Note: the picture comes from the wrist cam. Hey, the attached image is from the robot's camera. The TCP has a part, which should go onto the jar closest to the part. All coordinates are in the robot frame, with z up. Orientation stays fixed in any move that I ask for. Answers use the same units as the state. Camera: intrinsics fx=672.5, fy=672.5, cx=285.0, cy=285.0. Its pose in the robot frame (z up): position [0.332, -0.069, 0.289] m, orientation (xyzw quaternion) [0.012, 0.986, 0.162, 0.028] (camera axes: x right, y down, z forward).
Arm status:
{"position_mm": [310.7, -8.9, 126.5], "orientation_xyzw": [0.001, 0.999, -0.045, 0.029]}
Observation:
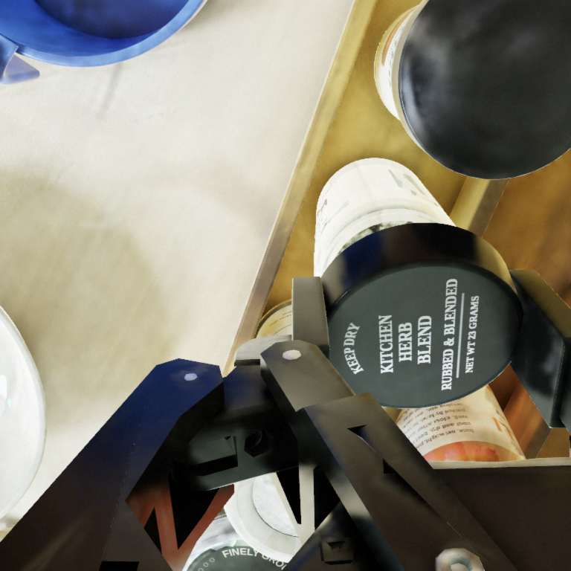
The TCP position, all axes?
[310.7, -8.9, 126.5]

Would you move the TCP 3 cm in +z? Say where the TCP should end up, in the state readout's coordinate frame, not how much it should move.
[310.7, -8.9, 156.5]
